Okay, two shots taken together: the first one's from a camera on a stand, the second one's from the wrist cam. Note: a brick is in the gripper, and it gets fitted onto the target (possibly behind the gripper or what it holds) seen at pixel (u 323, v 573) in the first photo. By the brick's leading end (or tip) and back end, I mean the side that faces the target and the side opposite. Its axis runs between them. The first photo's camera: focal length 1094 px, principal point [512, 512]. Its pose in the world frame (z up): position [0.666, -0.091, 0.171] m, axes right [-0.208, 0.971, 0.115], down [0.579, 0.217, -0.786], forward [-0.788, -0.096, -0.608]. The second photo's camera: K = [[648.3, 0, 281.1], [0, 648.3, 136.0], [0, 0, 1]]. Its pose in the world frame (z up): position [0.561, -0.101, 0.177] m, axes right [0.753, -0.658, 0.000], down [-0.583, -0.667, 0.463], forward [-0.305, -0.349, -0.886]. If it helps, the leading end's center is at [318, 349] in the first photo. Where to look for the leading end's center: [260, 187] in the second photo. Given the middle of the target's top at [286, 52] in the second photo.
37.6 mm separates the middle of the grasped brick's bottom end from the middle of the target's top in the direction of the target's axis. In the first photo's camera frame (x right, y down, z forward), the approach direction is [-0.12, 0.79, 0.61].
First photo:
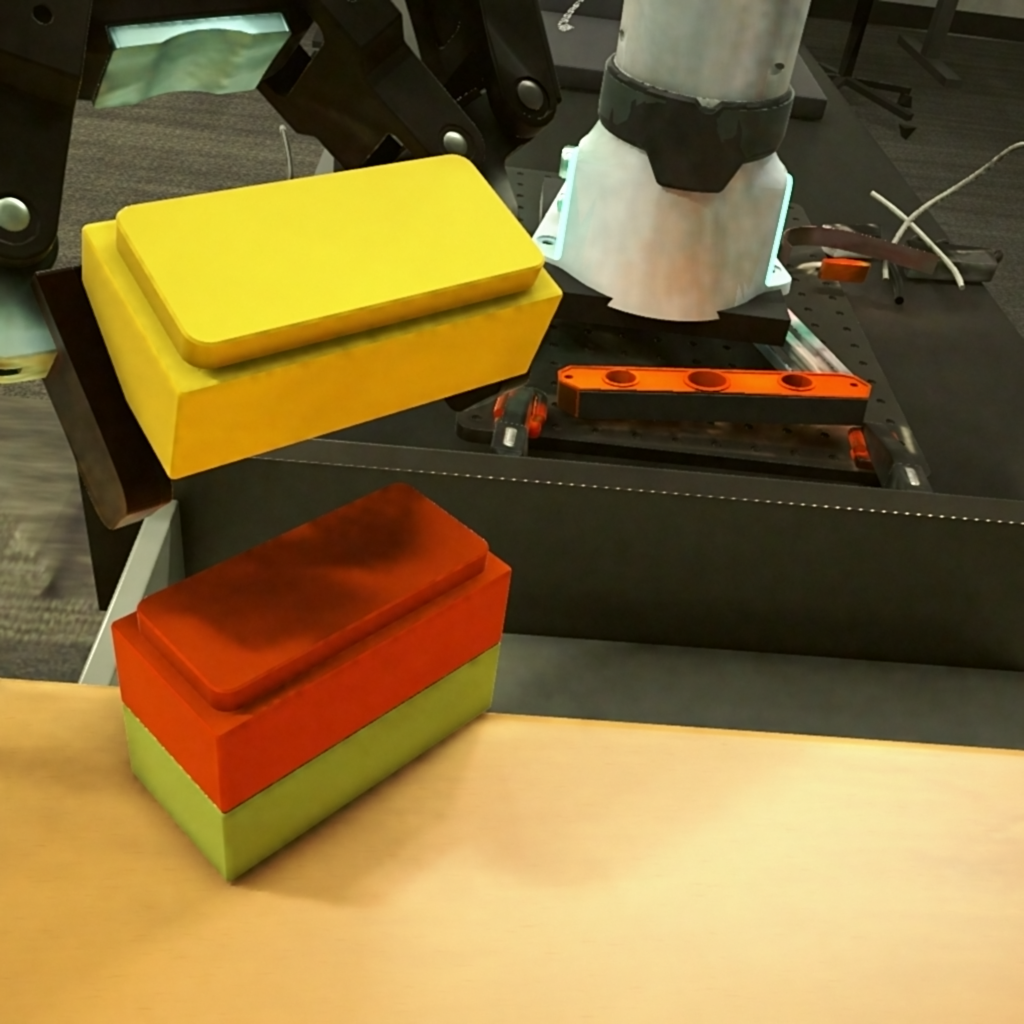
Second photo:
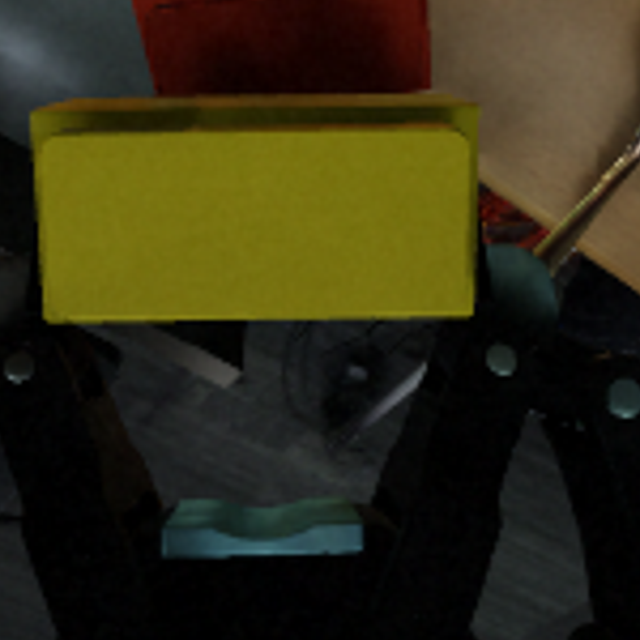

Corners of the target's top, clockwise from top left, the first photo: [126, 602], [401, 476], [498, 547], [220, 699]
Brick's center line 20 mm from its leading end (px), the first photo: [341, 257]
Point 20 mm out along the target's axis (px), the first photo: [324, 480]
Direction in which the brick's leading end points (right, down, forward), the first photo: [-0.30, 0.56, 0.77]
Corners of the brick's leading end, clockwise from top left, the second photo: [71, 97], [447, 92], [442, 272], [82, 277]
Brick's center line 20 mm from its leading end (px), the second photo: [257, 218]
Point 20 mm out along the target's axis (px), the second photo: [287, 89]
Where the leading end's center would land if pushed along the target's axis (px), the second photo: [265, 97]
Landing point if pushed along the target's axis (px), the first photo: [317, 530]

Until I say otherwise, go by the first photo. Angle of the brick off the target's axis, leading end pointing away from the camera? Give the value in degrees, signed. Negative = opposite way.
17

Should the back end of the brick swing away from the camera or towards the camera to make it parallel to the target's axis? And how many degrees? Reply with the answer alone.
Away, 17°

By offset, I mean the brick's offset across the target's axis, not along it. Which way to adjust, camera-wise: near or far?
Near.

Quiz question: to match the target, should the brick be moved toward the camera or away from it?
Toward it

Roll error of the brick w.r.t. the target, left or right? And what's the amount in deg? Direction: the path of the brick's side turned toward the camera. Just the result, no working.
Left, 8°

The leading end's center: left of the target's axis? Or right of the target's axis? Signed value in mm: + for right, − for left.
-1.2

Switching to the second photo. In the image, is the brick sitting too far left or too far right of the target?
Left
